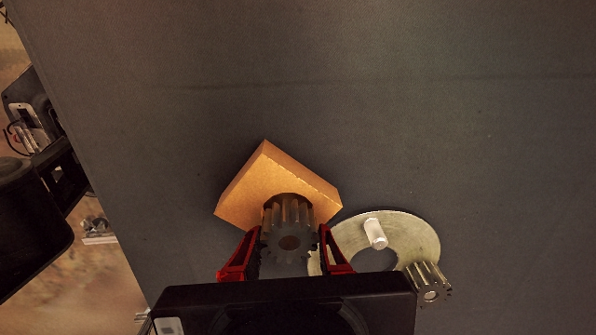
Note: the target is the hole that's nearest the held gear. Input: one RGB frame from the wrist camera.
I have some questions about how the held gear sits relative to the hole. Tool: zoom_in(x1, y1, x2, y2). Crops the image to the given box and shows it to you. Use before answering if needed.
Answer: zoom_in(240, 160, 340, 260)
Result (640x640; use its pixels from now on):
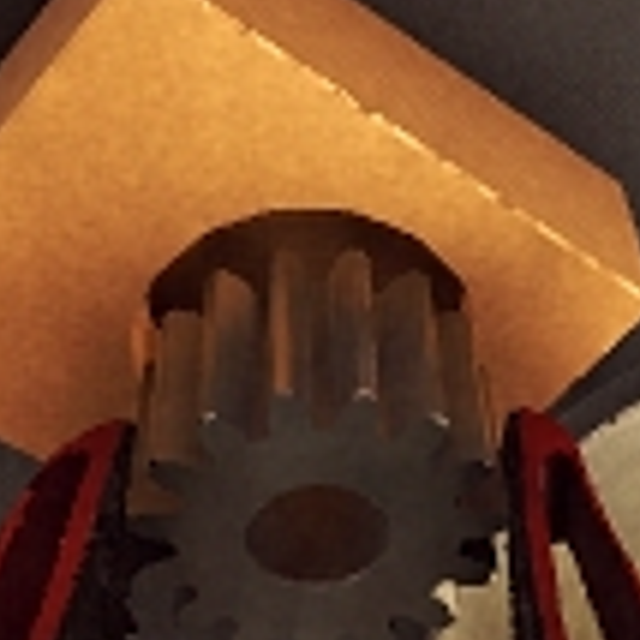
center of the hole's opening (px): [306, 352]
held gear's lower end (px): [314, 383]
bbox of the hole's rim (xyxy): [133, 208, 480, 482]
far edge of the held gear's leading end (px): [315, 508]
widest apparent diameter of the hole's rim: 347 px
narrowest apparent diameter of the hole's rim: 273 px
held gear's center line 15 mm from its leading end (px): [316, 470]
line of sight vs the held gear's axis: 41°
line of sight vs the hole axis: 39°
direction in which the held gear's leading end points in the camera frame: [-0.05, -0.49, 0.87]
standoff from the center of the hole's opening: 2.1 mm
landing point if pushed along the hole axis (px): [314, 372]
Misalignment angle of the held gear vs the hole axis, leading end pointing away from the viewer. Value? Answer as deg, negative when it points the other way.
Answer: -1
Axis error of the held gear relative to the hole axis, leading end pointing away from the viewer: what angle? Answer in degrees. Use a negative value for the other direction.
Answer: -1
